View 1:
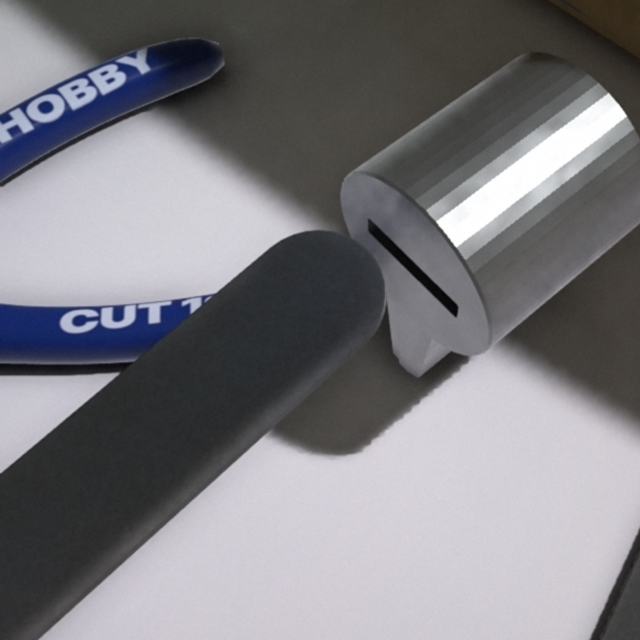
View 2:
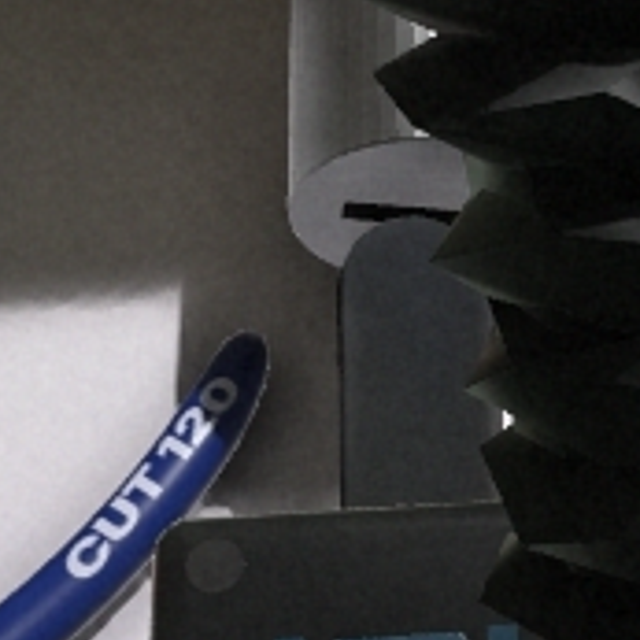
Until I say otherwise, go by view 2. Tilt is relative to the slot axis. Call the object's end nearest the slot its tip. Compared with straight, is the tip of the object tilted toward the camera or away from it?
The tip is tilted 8° toward the camera.
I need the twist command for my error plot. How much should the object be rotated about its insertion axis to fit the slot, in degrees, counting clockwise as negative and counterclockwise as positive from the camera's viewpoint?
3°
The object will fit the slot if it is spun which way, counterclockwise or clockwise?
counterclockwise
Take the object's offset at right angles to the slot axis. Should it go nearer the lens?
No
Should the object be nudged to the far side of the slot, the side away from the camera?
Yes
